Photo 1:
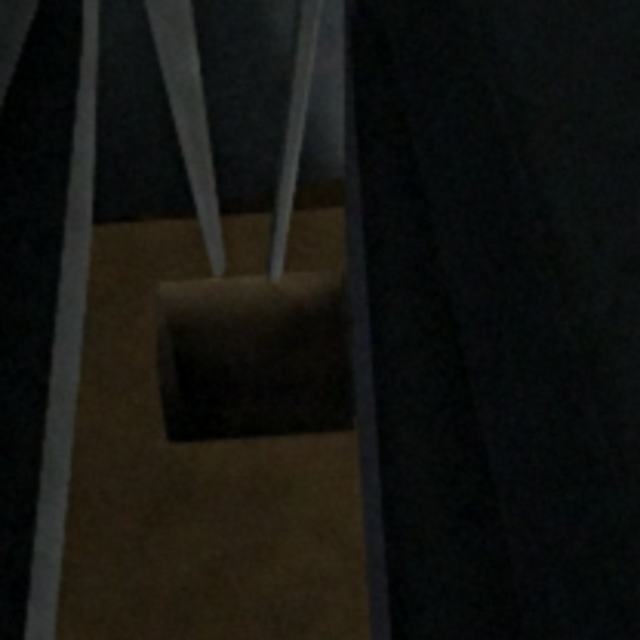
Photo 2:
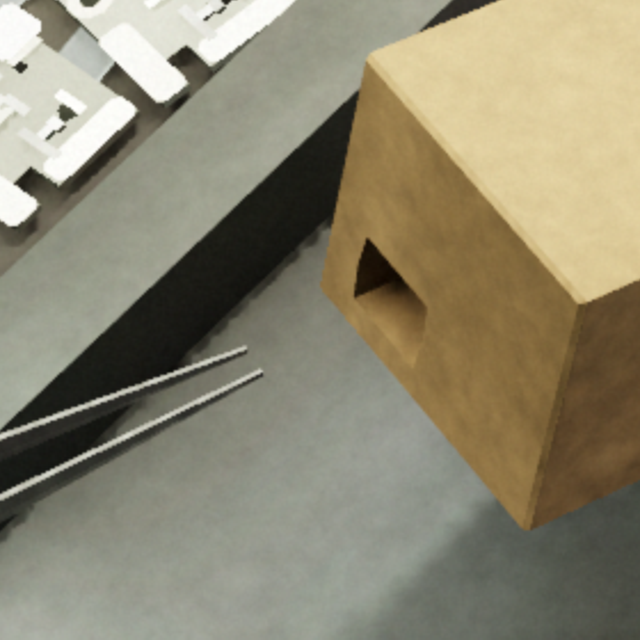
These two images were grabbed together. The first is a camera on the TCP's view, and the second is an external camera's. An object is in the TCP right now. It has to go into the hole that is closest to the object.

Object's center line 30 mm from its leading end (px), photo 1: (241, 30)
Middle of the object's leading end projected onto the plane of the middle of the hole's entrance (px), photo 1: (255, 356)
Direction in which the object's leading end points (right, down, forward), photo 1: [0.06, 0.45, 0.89]
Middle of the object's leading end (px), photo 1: (246, 270)
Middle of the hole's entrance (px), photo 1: (256, 355)
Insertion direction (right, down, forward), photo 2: [0.82, -0.33, 0.47]
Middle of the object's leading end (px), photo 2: (254, 361)
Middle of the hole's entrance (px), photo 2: (390, 302)
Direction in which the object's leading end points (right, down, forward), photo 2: [0.84, -0.37, 0.40]

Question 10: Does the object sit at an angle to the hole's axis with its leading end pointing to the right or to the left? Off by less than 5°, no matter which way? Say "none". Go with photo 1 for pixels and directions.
none
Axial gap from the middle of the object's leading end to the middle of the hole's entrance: 17 mm

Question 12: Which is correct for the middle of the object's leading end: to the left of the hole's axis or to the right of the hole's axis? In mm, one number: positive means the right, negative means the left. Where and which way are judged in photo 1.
0
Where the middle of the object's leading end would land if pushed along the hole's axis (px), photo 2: (390, 302)
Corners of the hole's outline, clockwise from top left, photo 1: (151, 282), (349, 268), (363, 430), (161, 444)
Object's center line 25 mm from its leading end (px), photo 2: (42, 457)

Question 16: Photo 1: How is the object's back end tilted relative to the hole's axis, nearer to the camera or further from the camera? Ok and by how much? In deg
Further, 4°

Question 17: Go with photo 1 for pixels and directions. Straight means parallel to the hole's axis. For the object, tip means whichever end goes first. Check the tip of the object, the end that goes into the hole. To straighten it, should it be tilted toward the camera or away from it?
Away from it

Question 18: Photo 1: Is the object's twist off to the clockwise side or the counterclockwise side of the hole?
clockwise
